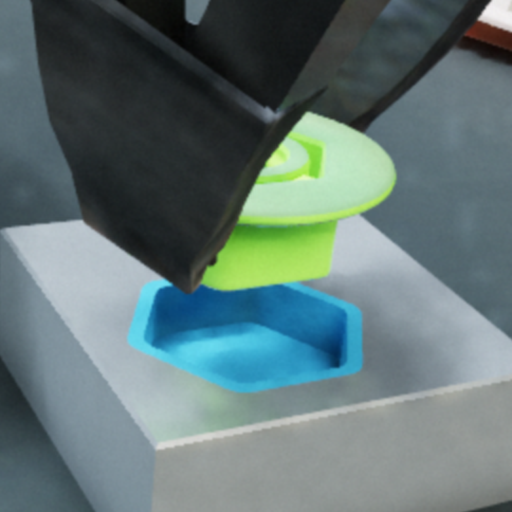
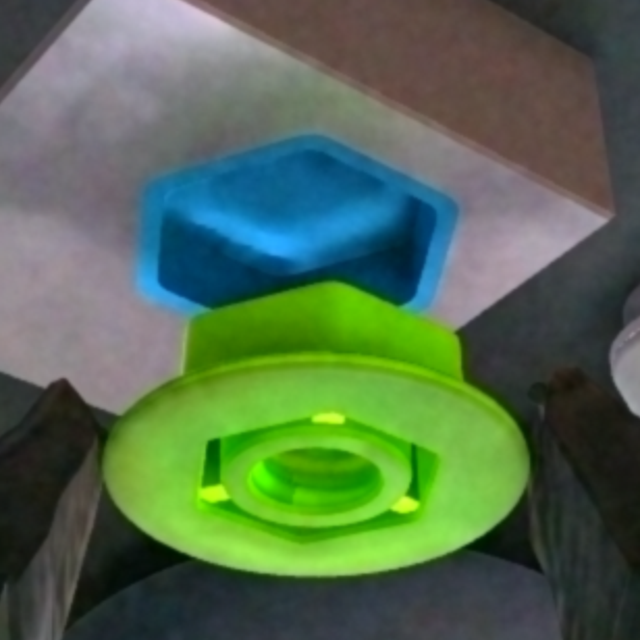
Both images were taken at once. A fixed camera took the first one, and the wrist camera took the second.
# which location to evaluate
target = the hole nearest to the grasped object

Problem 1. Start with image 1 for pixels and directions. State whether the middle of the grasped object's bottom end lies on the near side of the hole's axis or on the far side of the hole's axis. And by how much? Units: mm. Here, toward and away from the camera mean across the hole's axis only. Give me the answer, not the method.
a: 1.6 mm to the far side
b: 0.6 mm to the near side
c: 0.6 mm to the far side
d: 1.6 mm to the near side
b
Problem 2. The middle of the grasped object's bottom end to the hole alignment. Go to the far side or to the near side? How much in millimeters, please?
far side, 0.6 mm
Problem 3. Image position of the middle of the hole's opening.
(249, 325)
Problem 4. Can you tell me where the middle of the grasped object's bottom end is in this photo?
(231, 242)
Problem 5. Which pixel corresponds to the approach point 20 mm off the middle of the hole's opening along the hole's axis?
(265, 177)
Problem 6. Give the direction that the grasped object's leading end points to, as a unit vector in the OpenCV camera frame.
[-0.12, 0.87, 0.47]
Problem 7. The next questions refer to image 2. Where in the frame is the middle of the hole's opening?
(294, 248)
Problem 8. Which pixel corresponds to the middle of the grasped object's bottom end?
(316, 366)
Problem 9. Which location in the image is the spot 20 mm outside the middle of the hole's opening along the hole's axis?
(294, 432)
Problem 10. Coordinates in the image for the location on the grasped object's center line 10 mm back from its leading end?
(316, 463)
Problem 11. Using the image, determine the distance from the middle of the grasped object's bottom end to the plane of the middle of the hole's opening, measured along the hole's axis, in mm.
11.4 mm
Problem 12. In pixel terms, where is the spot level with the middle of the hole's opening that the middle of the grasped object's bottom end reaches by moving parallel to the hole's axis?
(314, 266)
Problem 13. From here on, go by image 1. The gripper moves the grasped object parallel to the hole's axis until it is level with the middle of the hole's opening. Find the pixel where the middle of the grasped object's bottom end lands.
(222, 324)
